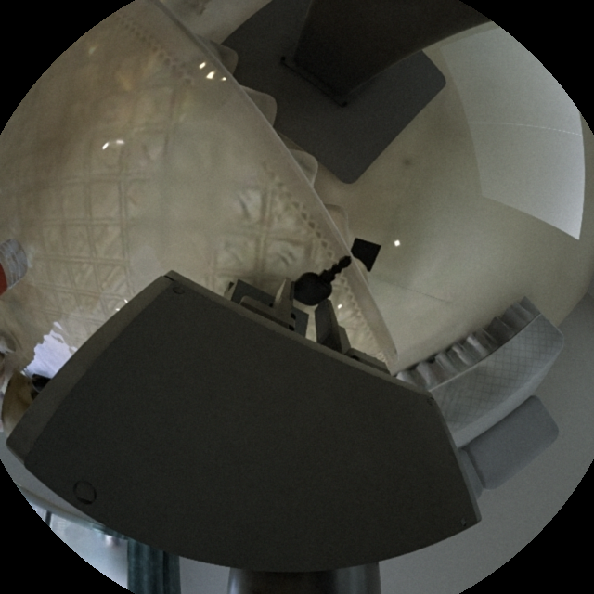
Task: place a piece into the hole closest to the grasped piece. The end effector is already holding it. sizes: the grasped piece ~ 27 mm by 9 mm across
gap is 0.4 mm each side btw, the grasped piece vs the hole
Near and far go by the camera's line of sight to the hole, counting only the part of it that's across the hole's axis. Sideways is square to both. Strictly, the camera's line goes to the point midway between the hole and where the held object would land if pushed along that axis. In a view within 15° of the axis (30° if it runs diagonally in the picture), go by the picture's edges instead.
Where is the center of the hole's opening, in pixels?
[282, 313]

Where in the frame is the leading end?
[299, 298]

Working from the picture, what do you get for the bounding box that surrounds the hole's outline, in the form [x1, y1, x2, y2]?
[268, 303, 295, 322]

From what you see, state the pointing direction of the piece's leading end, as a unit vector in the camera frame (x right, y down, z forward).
[-0.45, 0.37, 0.81]

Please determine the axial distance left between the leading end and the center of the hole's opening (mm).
19.8 mm

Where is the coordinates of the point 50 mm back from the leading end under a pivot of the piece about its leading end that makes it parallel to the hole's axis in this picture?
[341, 271]

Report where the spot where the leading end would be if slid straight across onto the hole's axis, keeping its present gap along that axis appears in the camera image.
[295, 305]

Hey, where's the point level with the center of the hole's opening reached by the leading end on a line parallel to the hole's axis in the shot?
[286, 307]

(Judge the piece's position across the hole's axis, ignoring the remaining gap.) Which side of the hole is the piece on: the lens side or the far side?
the far side

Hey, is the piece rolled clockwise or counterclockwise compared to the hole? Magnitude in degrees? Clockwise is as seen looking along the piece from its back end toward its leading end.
Clockwise, 7°

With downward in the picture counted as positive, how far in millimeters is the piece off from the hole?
-2.4 mm

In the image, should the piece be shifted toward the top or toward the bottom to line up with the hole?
Toward the bottom

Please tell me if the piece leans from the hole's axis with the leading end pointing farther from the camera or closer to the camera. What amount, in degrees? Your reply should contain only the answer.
Farther, 7°
